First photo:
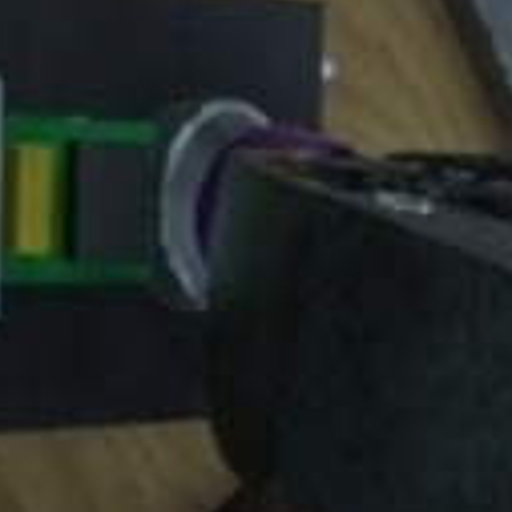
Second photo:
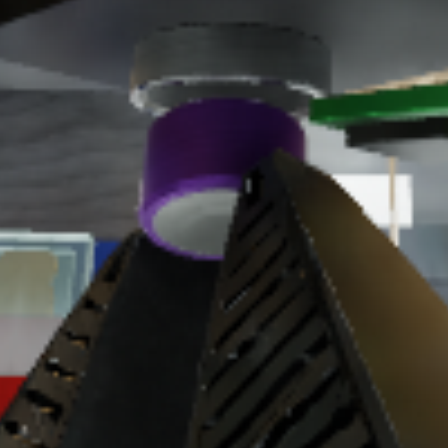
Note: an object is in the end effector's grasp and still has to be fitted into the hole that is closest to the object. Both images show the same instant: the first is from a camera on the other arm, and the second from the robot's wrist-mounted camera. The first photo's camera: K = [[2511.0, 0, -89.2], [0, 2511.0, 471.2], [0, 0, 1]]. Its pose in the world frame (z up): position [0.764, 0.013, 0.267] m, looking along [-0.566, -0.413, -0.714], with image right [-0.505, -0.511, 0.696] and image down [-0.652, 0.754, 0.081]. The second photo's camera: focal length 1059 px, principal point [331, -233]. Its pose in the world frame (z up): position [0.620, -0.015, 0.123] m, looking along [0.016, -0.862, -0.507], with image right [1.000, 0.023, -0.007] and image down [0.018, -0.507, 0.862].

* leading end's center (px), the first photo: [259, 206]
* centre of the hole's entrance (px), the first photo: [229, 205]
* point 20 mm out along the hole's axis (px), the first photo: [382, 206]
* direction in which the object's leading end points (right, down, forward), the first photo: [-0.48, -0.30, 0.82]
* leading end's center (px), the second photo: [227, 137]
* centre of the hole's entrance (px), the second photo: [231, 102]
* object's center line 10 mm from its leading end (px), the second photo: [223, 224]
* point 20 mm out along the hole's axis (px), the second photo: [220, 297]
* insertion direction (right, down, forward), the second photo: [0.01, -0.86, 0.51]
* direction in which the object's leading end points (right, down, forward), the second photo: [-0.03, -0.65, 0.76]
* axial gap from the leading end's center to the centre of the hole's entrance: 3.8 mm
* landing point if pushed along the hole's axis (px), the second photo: [229, 102]
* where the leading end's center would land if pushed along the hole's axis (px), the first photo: [231, 206]

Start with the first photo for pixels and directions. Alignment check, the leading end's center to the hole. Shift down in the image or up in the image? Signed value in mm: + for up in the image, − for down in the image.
+0.1

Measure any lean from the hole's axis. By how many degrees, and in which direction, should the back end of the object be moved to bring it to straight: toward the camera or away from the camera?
14.6°, away from the camera

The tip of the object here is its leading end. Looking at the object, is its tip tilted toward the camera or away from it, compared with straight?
away

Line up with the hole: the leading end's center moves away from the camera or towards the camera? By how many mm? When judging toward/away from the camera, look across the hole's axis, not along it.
towards, 0.3 mm

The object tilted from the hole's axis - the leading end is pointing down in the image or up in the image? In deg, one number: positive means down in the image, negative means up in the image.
-12.0

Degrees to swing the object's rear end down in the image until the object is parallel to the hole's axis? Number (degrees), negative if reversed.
-12.0
